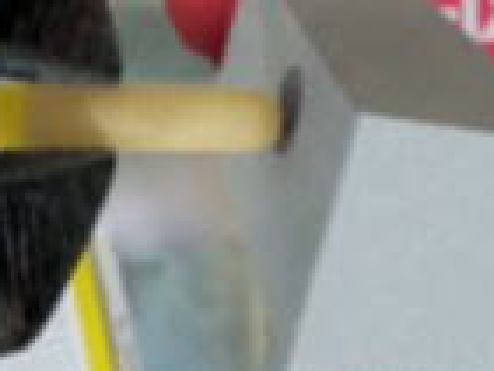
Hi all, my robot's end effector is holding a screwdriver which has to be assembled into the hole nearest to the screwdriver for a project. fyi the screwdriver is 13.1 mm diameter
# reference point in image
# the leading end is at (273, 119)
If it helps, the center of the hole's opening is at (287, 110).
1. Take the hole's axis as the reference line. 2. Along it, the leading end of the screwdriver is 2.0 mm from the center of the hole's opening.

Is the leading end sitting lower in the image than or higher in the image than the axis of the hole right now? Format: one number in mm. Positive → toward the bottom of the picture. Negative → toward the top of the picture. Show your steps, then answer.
Leading end at (273, 119), hole at (287, 110)
Gap along the axis ≈ 2.0 mm
Pushed straight in, it lands at (283, 120)
Its miss has a component of 10.9 px toward the bottom of the picture
Scale that way ≈ 4.73 px/mm
Offset = 10.9 / 4.73 = 2.3 mm
Answer: 2.3
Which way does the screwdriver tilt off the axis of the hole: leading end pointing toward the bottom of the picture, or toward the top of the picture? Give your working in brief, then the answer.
Leading end at (273, 119)
50 mm back along its center line: (18, 115)
If it were straight, that would be at (21, 83)
The difference has a component of 32.0 px toward the bottom of the picture
At about 5.31 px/mm, that's 32.0 / 5.31 = 6.0 mm
Its back end leans asin(6.0 / 50) = 7° that way, so its leading end points toward the top of the picture
Answer: Up
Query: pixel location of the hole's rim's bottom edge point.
(280, 150)
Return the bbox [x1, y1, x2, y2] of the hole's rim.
[275, 71, 299, 149]
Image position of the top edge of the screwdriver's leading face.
(275, 93)
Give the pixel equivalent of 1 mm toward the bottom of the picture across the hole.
4.7
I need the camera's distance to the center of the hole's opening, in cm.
21.2 cm
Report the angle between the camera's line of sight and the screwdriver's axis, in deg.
72°
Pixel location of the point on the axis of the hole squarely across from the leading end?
(277, 109)
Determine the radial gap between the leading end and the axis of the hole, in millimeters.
2.9 mm
